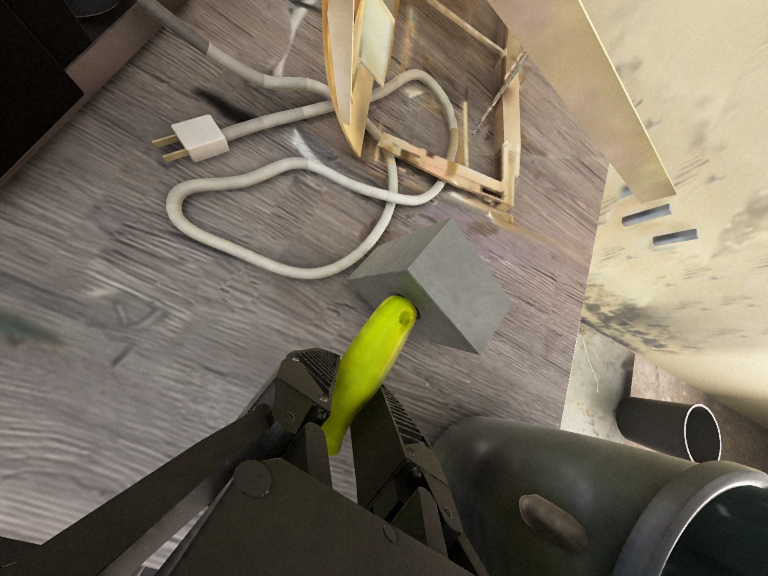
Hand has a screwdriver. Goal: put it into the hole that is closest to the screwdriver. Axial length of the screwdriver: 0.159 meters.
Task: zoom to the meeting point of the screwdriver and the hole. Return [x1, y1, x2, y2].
[270, 240, 510, 480]
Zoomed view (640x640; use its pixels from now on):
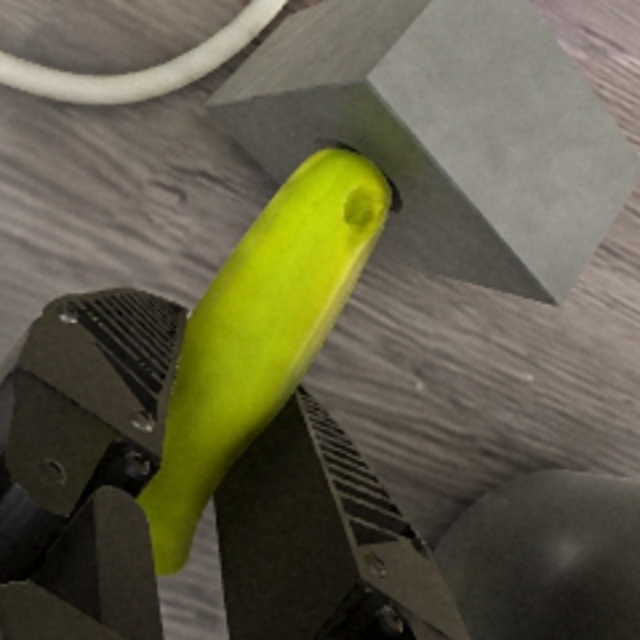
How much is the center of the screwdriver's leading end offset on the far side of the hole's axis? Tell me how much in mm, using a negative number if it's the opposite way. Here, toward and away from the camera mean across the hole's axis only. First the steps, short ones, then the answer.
Leading end at (362, 162), hole at (357, 175)
Gap along the axis ≈ 0.7 mm
Pushed straight in, it lands at (364, 160)
Its miss has a component of 16.3 px towards the camera
Scale that way ≈ 1.44 px/mm
Offset = 16.3 / 1.44 = 11.3 mm
So: -11.3
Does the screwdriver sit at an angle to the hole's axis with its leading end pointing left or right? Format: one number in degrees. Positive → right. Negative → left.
-6
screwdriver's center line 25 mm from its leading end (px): (303, 254)
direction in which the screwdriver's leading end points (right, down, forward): [0.54, -0.79, 0.31]
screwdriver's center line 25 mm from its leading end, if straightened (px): (294, 246)
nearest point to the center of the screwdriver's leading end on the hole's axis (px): (355, 177)
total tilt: 7°
